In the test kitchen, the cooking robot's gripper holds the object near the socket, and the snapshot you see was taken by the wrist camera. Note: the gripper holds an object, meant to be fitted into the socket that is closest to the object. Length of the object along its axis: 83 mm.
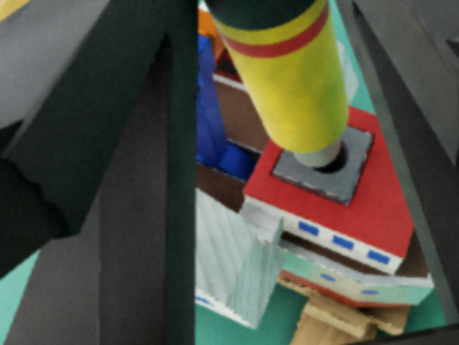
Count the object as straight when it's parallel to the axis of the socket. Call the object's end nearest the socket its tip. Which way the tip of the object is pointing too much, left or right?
It points too much to the right.
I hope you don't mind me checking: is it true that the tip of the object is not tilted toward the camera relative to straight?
Yes
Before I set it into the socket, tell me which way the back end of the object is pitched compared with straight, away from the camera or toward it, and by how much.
Toward the camera by 3°
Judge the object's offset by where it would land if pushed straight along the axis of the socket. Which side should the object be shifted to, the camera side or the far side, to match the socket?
The far side, 8.9 mm.
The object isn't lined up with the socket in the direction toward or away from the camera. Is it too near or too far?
Too near
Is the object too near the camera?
Yes
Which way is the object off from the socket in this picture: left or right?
left
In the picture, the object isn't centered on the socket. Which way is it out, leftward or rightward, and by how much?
Leftward, 2.9 mm
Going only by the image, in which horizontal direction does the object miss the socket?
Leftward
